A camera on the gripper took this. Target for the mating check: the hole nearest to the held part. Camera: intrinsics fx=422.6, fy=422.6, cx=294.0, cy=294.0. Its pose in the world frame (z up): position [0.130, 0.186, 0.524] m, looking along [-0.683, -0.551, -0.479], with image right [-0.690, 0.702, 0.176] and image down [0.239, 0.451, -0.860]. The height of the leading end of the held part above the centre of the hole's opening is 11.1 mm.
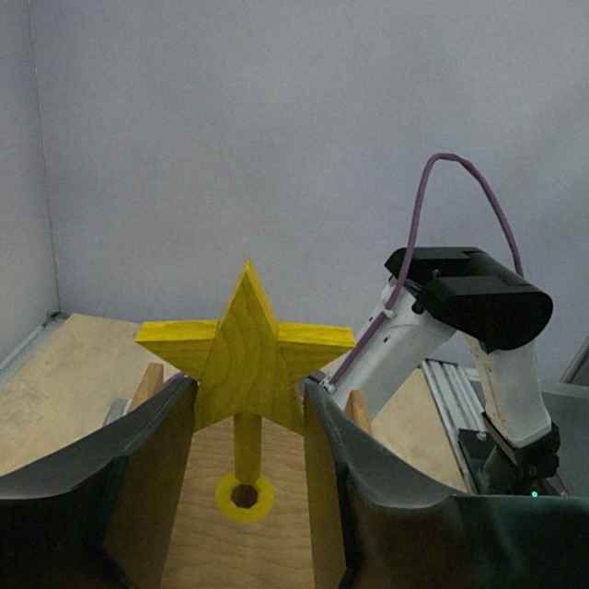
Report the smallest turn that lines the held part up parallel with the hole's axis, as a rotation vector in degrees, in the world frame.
[-5, -5, 0]
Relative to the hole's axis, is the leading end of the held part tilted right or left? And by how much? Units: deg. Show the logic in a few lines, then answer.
Leading end at [248, 476]
50 mm back along its center line: [247, 378]
If it were straight, that would be at [266, 380]
The difference has a component of 18.8 px left
At about 2.96 px/mm, that's 18.8 / 2.96 = 6.4 mm
Its top leans asin(6.4 / 50) = 7° that way, so its leading end points right
Answer: 7° right
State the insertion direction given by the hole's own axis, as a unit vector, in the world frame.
[0.00, 0.00, -1.00]
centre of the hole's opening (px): [245, 494]
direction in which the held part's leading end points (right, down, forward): [-0.05, 0.88, 0.48]
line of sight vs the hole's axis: 35°
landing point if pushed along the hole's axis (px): [244, 494]
